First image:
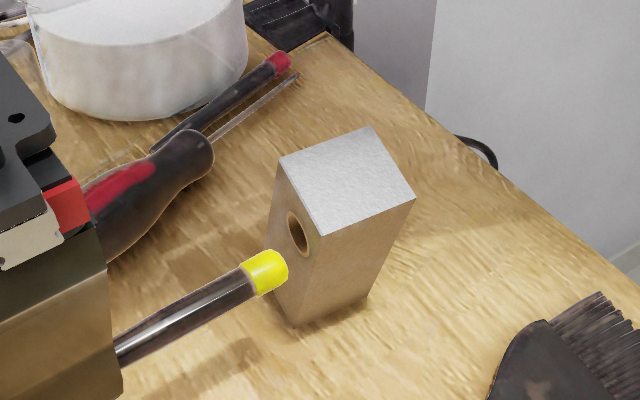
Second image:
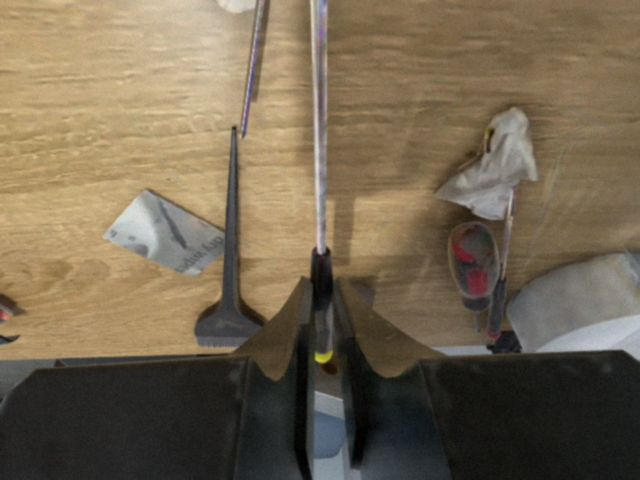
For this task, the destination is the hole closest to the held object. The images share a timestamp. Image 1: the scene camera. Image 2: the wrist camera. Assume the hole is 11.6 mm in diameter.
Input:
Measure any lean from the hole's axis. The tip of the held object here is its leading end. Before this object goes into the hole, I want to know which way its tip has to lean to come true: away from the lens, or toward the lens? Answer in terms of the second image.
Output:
Toward the lens
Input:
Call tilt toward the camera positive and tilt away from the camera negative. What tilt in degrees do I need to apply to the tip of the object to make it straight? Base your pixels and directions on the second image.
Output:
+3°
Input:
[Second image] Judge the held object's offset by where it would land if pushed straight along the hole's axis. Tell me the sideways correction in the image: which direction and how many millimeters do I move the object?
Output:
Right, 6.1 mm
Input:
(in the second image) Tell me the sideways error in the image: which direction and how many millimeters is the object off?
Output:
Left, 6.1 mm
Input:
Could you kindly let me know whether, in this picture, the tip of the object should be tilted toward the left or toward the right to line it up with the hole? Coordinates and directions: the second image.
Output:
The tip should be tilted toward the left.
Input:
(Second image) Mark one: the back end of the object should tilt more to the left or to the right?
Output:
right
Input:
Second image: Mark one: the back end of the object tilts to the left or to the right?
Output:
left
